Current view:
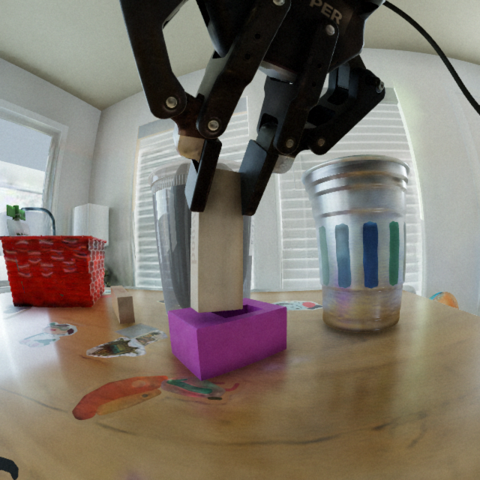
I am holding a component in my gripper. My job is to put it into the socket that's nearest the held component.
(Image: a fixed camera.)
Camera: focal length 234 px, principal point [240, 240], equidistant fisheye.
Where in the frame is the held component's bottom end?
[216, 308]

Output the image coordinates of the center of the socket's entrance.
[237, 310]

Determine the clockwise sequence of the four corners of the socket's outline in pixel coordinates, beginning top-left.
[210, 311], [246, 304], [263, 309], [225, 318]

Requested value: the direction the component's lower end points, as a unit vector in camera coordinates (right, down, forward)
[0.00, 1.00, -0.09]

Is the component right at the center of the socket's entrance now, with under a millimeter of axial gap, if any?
No

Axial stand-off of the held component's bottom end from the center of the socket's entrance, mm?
4.6 mm

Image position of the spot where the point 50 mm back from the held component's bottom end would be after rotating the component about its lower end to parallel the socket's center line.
[212, 216]

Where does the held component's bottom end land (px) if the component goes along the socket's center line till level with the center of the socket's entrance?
[216, 316]

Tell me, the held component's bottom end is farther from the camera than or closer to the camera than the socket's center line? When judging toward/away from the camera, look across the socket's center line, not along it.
Closer

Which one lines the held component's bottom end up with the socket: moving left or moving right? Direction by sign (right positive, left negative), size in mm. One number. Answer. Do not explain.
11.8

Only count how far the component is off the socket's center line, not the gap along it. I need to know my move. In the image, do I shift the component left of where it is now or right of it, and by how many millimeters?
Right of it, 11.8 mm

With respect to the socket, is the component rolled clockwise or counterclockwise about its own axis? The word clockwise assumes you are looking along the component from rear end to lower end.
Clockwise

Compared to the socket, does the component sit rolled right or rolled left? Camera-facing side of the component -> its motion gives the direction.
Left

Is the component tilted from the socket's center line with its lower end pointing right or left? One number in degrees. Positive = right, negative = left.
-2

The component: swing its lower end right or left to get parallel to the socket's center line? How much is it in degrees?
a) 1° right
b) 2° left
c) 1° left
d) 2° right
d

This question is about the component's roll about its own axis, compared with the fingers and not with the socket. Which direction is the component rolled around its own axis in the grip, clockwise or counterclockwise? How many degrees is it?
Counterclockwise, 1°
